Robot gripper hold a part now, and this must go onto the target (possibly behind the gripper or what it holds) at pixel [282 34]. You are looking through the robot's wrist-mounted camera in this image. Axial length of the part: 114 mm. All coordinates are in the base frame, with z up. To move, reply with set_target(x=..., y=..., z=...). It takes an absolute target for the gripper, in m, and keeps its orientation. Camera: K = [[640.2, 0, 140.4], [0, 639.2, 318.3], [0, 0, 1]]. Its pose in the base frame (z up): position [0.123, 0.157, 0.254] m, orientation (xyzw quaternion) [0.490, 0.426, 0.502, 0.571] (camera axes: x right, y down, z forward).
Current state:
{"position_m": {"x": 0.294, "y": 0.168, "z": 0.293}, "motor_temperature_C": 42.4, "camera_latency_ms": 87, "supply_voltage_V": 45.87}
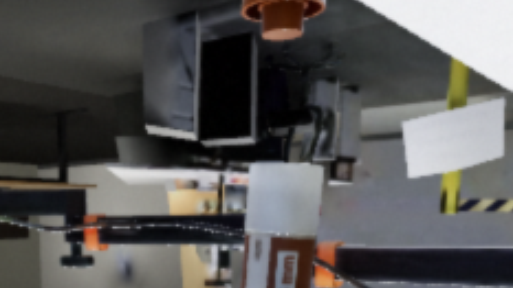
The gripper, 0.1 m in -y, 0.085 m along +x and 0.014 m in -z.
set_target(x=0.379, y=0.068, z=0.279)
